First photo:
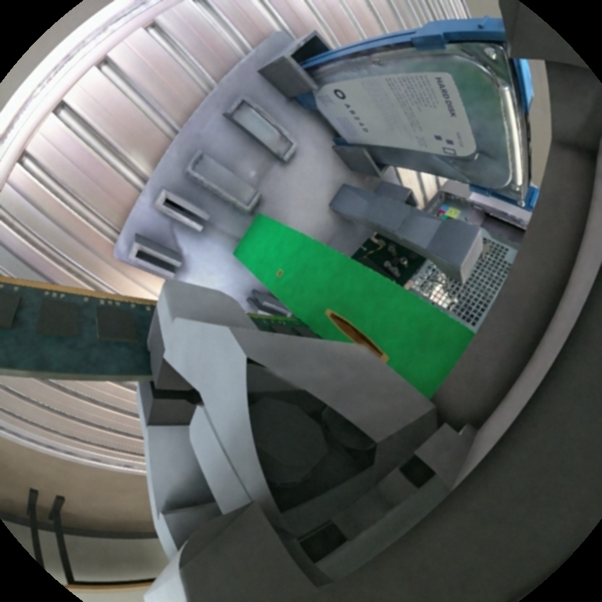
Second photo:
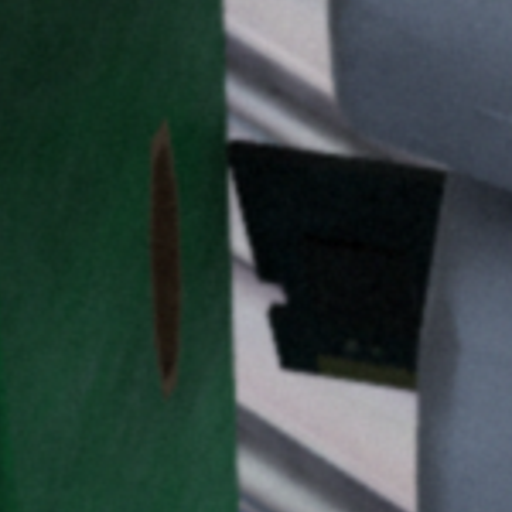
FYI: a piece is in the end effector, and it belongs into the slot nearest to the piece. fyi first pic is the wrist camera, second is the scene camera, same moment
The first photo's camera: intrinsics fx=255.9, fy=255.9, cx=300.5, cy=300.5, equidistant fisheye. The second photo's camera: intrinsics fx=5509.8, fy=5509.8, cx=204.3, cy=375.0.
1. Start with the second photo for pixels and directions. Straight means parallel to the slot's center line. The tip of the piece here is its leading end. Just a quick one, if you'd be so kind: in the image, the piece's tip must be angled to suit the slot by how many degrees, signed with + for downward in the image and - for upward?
-11°

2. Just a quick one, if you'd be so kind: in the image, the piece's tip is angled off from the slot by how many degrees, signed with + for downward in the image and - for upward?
+11°

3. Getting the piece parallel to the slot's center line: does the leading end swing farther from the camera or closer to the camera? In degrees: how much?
4° closer

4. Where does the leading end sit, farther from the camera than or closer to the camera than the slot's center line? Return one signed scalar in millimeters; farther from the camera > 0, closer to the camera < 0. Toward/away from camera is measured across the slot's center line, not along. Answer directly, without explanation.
14
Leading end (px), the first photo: (320, 338)
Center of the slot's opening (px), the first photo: (354, 333)
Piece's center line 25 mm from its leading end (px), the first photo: (282, 337)
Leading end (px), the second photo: (255, 257)
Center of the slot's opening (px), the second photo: (165, 264)
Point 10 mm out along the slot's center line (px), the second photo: (274, 307)
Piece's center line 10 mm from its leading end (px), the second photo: (366, 275)
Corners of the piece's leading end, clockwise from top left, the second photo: (230, 140), (285, 353), (279, 367), (224, 154)
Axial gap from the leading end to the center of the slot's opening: 3 mm
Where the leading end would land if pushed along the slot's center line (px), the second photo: (223, 244)
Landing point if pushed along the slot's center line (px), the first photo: (324, 339)

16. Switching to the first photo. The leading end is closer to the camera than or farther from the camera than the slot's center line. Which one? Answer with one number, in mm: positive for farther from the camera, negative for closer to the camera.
13

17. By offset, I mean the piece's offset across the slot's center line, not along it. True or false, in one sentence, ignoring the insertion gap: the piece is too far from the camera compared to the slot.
True, it is too far from the camera.
